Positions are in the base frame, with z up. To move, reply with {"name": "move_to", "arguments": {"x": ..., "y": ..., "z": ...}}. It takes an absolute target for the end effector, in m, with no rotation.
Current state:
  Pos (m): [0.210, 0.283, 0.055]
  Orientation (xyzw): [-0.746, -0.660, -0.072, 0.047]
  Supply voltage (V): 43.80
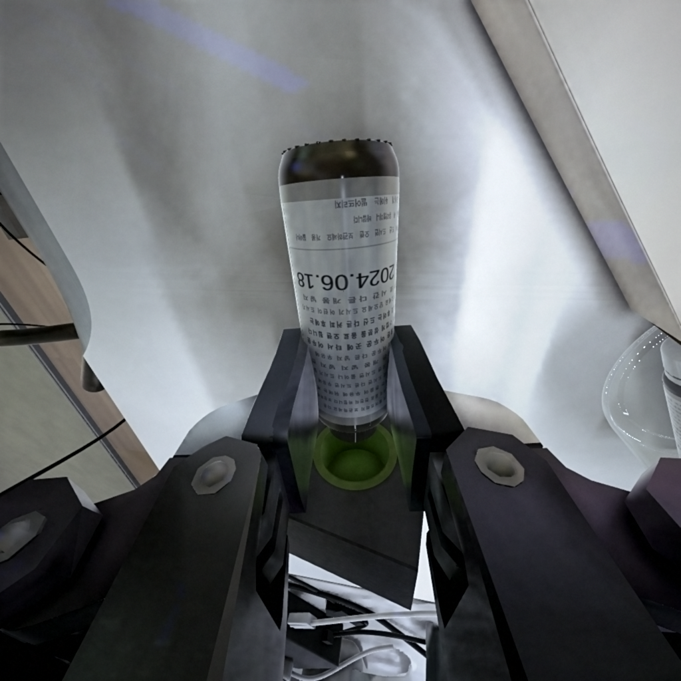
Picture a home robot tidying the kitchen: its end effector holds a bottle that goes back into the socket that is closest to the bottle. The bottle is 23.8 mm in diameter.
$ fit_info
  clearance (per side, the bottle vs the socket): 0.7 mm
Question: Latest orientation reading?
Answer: [-0.746, -0.660, -0.072, 0.047]
